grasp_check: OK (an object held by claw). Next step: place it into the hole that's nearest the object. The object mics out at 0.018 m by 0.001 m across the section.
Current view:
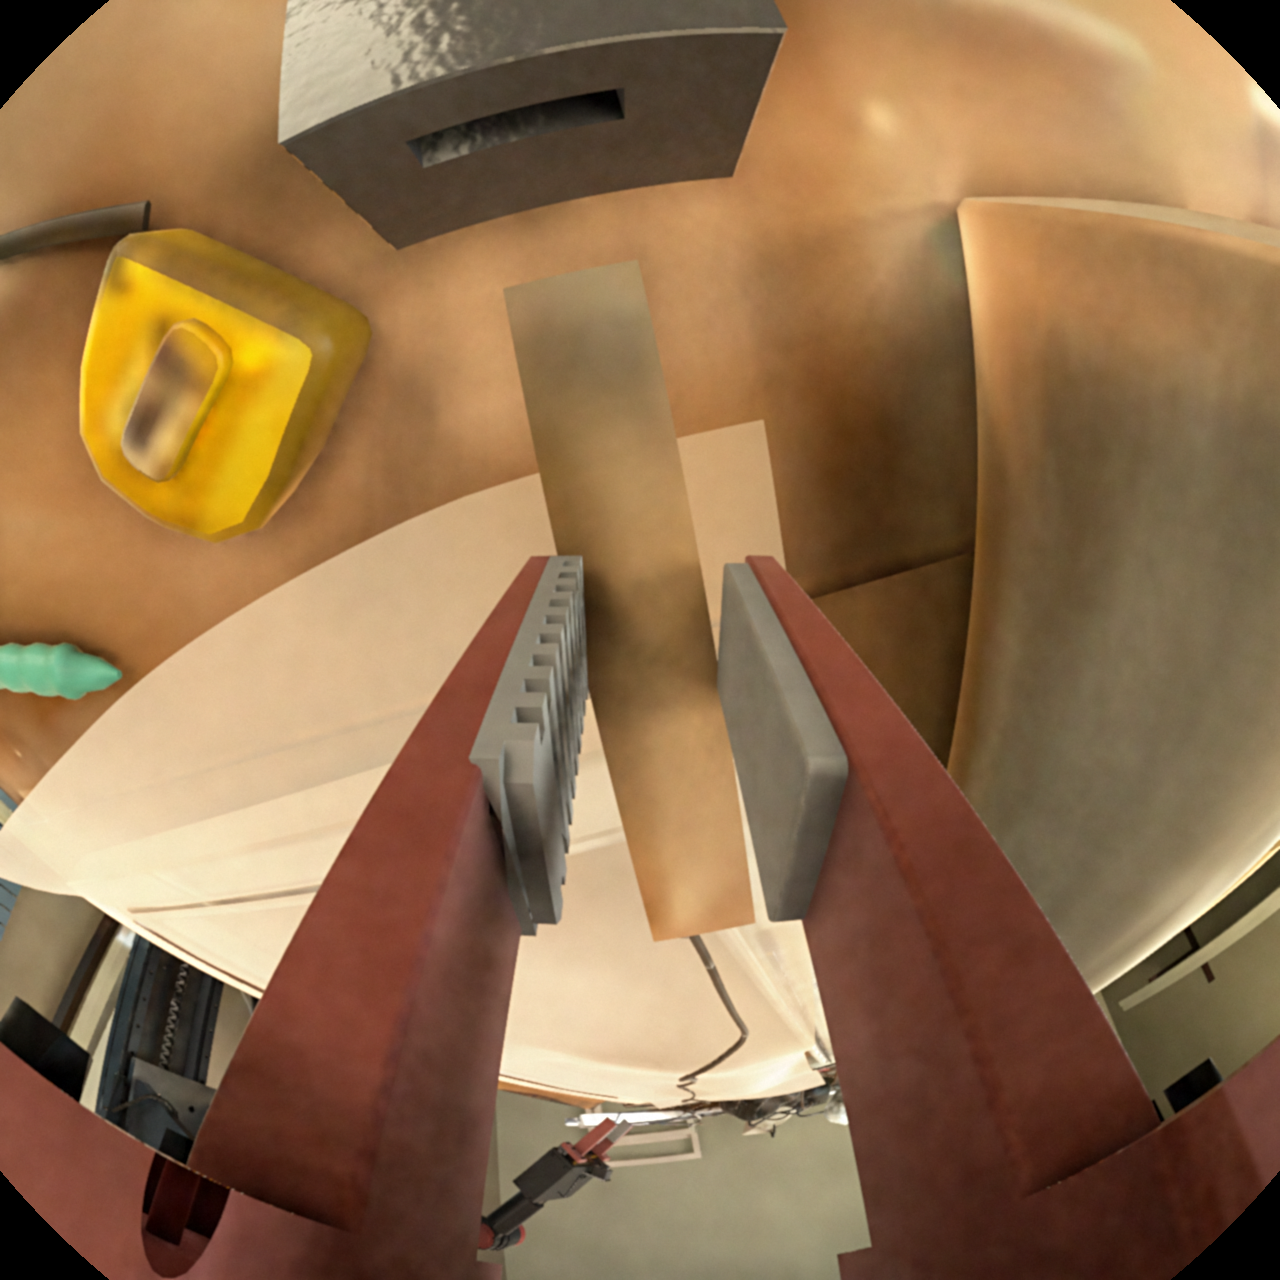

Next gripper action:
Shift the object 2.4 mm left and 18.9 mm to the near side. Then push it straight in.
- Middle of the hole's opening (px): (517, 124)
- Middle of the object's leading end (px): (570, 273)
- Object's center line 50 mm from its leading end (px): (644, 636)
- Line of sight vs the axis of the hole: 52°
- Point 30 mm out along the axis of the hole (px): (566, 363)
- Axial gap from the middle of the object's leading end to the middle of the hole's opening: 12.8 mm
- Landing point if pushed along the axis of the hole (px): (553, 196)
